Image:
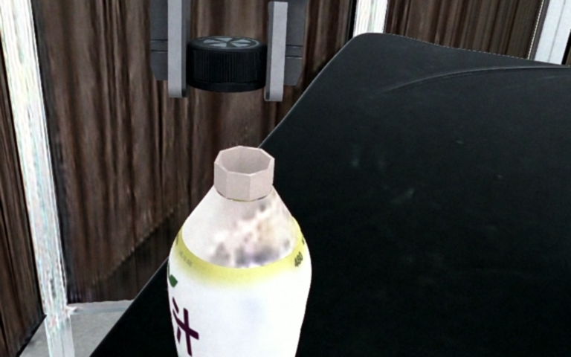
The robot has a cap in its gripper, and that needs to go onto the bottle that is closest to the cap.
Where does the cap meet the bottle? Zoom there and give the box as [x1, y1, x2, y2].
[140, 20, 330, 210]
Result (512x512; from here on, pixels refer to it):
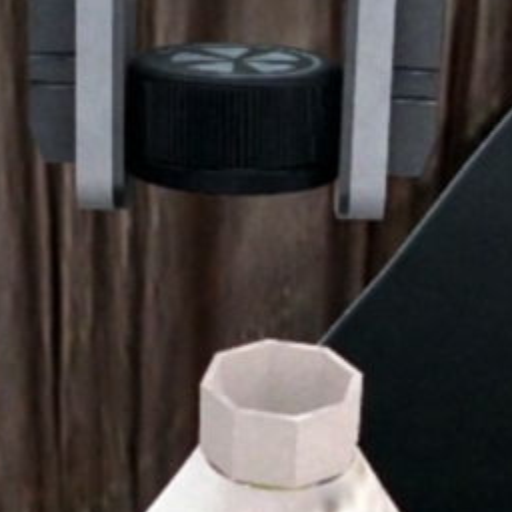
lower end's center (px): (234, 169)
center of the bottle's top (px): (282, 378)
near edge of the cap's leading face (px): (232, 196)
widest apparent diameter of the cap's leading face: 214 px
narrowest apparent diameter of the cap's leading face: 52 px
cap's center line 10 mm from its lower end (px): (235, 101)
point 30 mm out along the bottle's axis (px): (288, 204)
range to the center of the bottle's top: 29.4 cm
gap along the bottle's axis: 35 mm
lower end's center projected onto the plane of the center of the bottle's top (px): (231, 375)
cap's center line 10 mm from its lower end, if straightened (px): (235, 105)

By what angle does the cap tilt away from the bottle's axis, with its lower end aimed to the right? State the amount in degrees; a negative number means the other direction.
1

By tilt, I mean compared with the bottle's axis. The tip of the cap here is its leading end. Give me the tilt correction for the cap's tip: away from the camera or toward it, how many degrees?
Away from the camera, 10°

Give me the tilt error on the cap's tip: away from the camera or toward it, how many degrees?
Toward the camera, 10°

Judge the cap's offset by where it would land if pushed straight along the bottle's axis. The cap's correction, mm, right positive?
8 mm
